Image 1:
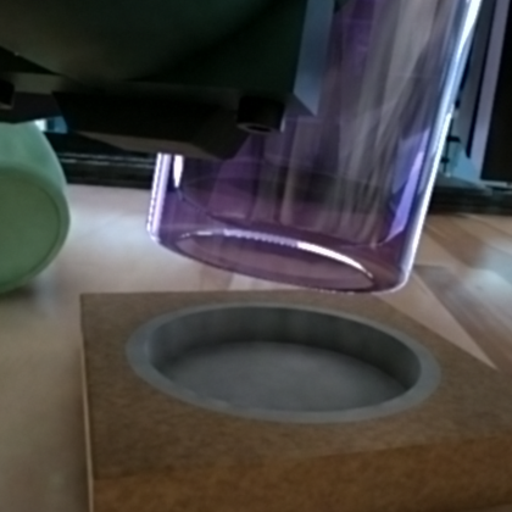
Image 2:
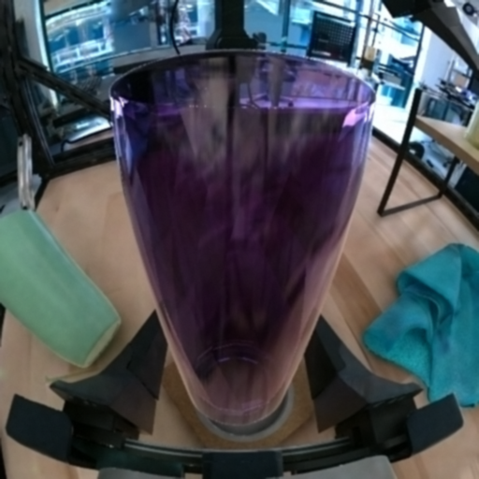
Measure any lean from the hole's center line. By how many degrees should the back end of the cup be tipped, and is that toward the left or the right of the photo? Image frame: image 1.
7°, toward the left.

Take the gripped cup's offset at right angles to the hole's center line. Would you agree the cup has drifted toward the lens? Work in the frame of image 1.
No

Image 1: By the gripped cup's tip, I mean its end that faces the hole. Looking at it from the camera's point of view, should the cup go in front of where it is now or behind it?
front

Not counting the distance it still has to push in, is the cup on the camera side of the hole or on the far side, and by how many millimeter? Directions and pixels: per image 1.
On the far side, 6.3 mm.

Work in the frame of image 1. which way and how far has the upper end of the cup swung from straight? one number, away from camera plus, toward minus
+24°

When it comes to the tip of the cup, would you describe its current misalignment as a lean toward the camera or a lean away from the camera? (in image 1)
Toward

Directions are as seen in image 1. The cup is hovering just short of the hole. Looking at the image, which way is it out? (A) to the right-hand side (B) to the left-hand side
B

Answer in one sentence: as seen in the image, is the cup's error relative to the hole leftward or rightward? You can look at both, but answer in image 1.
Its error is leftward.

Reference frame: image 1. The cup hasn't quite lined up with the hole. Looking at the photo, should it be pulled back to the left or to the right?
It should be pulled back to the right.
